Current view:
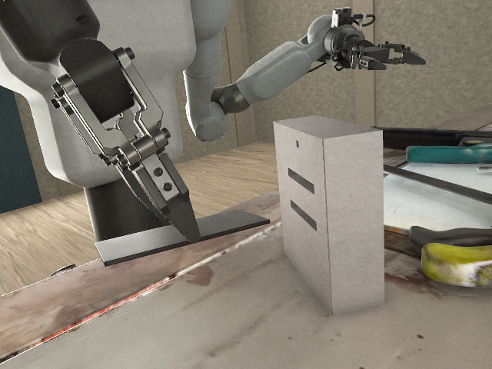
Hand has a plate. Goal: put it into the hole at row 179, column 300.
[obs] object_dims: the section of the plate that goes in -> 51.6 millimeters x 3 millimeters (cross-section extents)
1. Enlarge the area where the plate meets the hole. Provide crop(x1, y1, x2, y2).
crop(60, 60, 350, 350)
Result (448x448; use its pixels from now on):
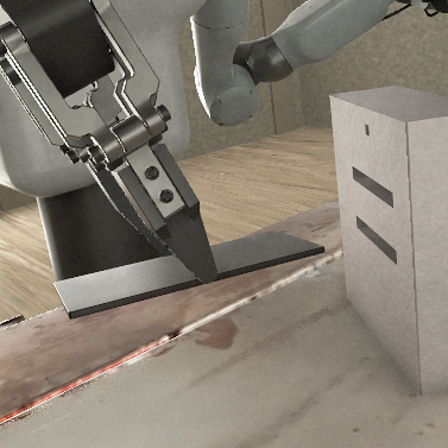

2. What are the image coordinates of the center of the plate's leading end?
(298, 240)

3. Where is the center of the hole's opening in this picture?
(371, 185)

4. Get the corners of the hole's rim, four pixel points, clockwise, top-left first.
(352, 165), (392, 192), (393, 208), (353, 179)

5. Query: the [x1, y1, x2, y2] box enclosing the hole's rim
[352, 165, 393, 208]

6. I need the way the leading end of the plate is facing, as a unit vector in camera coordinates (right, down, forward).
[0.88, -0.18, 0.43]

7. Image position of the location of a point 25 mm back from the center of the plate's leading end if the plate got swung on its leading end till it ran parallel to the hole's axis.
(247, 249)

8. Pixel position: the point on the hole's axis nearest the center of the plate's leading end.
(296, 197)

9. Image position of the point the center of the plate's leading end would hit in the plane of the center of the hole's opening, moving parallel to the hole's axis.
(371, 227)

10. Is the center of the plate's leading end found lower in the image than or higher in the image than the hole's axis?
Lower

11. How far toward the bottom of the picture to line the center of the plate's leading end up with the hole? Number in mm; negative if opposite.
-20.1

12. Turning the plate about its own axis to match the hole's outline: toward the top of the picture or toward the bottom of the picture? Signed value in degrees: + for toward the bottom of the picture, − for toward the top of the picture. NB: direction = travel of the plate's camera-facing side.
+7.1

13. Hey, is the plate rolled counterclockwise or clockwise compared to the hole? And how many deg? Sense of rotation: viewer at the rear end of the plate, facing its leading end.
7.1 degrees counterclockwise

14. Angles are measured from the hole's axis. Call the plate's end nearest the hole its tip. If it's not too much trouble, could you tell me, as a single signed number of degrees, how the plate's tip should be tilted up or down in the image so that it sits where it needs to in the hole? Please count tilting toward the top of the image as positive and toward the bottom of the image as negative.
-2.9°

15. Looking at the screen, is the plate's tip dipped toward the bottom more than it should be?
No

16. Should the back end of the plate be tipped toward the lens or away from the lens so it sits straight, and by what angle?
Away from the lens, 15.0°

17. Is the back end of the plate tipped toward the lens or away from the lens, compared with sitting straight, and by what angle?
Toward the lens, 15.0°

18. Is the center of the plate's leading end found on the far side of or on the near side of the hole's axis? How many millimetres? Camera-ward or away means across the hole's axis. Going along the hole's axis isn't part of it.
11.8 mm to the far side

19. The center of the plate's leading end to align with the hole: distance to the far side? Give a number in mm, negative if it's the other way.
-11.8

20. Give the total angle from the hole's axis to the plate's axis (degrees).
15.2
